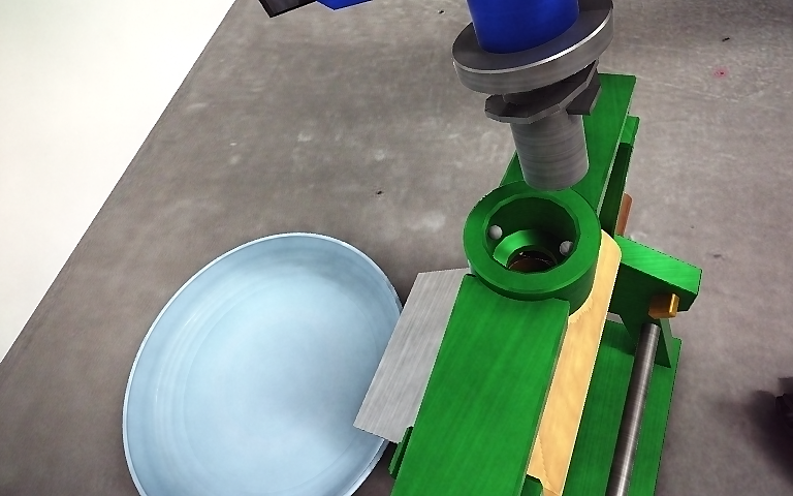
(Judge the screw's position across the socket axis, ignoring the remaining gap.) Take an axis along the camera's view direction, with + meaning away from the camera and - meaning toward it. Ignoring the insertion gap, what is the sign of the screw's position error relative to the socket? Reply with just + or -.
+
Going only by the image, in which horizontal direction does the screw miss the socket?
Rightward
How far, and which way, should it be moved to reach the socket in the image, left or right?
5.5 mm left
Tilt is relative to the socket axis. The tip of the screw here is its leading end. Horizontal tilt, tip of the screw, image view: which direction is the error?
Right
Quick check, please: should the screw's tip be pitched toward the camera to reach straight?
No
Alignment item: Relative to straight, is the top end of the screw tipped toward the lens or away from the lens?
The top end is tipped 11° away from the lens.
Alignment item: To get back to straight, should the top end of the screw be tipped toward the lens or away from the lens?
The top end should be tipped 11° toward the lens.
